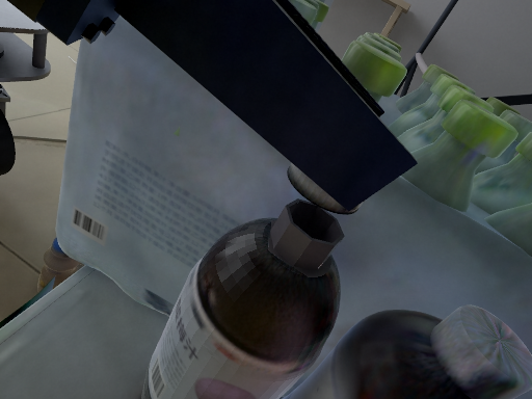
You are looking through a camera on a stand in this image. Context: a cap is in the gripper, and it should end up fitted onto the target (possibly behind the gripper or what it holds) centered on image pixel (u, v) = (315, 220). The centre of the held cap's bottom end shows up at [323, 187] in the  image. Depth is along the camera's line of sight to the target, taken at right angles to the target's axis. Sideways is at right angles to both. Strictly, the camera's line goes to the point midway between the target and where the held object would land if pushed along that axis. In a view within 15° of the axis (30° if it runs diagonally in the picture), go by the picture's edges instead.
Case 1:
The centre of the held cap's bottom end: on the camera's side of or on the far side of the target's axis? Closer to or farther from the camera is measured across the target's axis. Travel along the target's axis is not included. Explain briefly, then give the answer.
Lower end at [323, 187], target at [315, 220]
Gap along the axis ≈ 11.6 mm
Pushed straight on, it lands at [309, 208]
Its miss has a component of 7.4 px away from the camera
Scale that way ≈ 1.23 px/mm
Offset = 7.4 / 1.23 = 6.0 mm
Answer: far side
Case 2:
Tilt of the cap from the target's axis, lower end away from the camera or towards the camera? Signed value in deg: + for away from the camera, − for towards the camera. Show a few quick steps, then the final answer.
Lower end at [323, 187]
10 mm back along its center line: [336, 166]
If it were straight, that would be at [336, 167]
The difference has a component of 0.1 px towards the camera
At about 0.98 px/mm, that's 0.1 / 0.98 = 0.1 mm
Its top leans asin(0.1 / 10) = 1° that way, so its lower end points away from the camera
Answer: 1
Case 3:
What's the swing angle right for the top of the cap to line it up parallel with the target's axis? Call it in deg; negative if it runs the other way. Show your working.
Lower end at [323, 187]
10 mm back along its center line: [336, 166]
If it were straight, that would be at [336, 167]
The difference has a component of 0.5 px left
At about 2.63 px/mm, that's 0.5 / 2.63 = 0.2 mm
Its top leans asin(0.2 / 10) = 1° that way, so its lower end points right
Answer: 1
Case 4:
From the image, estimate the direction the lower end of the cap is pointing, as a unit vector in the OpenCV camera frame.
[-0.39, 0.75, 0.53]
